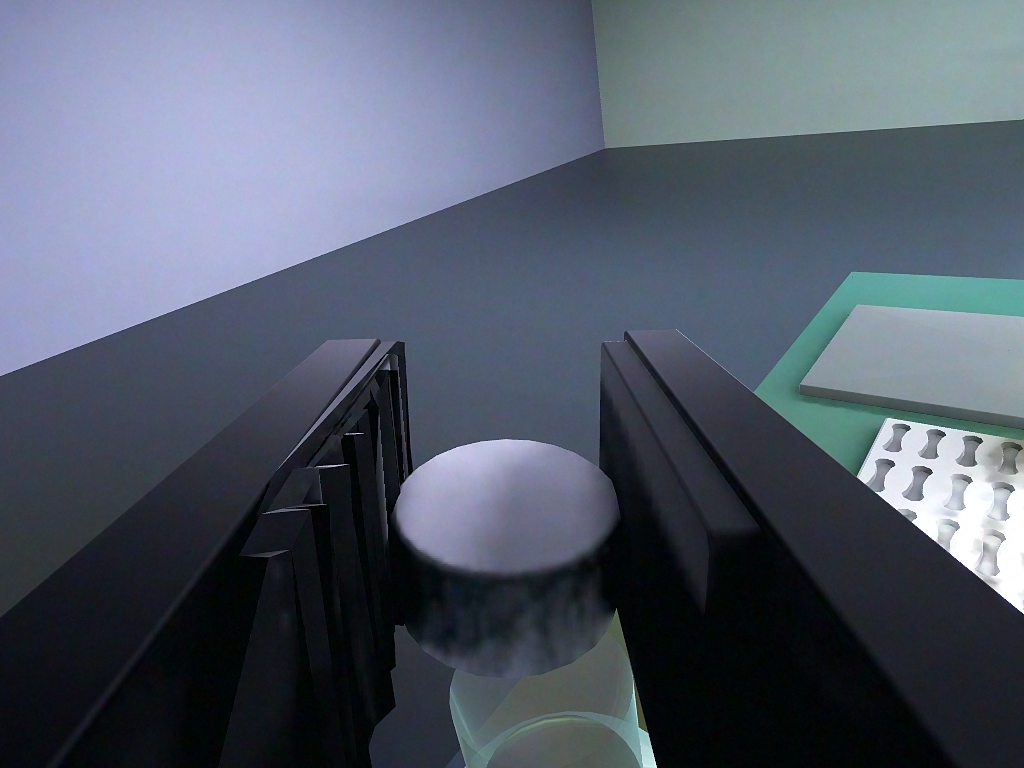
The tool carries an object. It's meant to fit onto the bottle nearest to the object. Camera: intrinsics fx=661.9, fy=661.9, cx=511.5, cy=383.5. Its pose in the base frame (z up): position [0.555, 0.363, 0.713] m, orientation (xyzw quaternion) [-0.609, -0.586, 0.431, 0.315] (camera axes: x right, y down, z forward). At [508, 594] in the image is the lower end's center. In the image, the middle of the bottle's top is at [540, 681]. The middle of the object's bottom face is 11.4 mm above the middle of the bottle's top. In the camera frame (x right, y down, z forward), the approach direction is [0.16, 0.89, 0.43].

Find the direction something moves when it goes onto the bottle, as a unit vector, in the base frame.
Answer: [0.00, 0.00, -1.00]
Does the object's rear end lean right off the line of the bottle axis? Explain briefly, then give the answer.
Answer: Lower end at [508, 594]
10 mm back along its center line: [506, 525]
If it were straight, that would be at [494, 525]
The difference has a component of 12.6 px right
At about 9.14 px/mm, that's 12.6 / 9.14 = 1.4 mm
Its rear end leans asin(1.4 / 10) = 8° that way, so its lower end points left
=> yes
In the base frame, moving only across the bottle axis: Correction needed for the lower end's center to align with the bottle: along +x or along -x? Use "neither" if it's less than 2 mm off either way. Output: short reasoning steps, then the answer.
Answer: Move right ≈ 1.6 mm, along [-0.20, 0.98, 0.00]
Move farther from the camera ≈ -3.2 mm, along [-0.98, -0.20, 0.00]
x: 1.6 × -0.2 + -3.2 × -0.98 = 2.8 mm
=> +x
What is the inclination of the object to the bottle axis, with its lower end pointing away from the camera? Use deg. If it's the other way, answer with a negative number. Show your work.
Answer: If it were straight, the object would be seen about 47° from end-on
It's seen about 46° from end-on
Its rear end leans 47 - 46 = 1° closer to the camera, so its lower end points farther from the camera
=> 1
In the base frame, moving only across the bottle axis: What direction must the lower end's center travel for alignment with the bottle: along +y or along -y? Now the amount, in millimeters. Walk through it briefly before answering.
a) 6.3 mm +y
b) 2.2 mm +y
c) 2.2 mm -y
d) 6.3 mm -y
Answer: Move right ≈ 1.6 mm, along [-0.20, 0.98, 0.00]
Move farther from the camera ≈ -3.2 mm, along [-0.98, -0.20, 0.00]
y: 1.6 × 0.98 + -3.2 × -0.2 = 2.2 mm
=> b
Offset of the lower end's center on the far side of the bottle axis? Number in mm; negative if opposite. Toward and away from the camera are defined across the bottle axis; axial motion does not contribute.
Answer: 3.2
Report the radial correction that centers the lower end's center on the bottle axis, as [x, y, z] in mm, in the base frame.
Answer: [2.8, 2.2, 0.0]
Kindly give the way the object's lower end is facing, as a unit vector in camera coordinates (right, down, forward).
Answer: [0.01, 0.90, 0.44]
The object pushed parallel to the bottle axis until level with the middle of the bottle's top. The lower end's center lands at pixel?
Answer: [523, 663]
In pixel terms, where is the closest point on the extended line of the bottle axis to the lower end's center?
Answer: [526, 610]
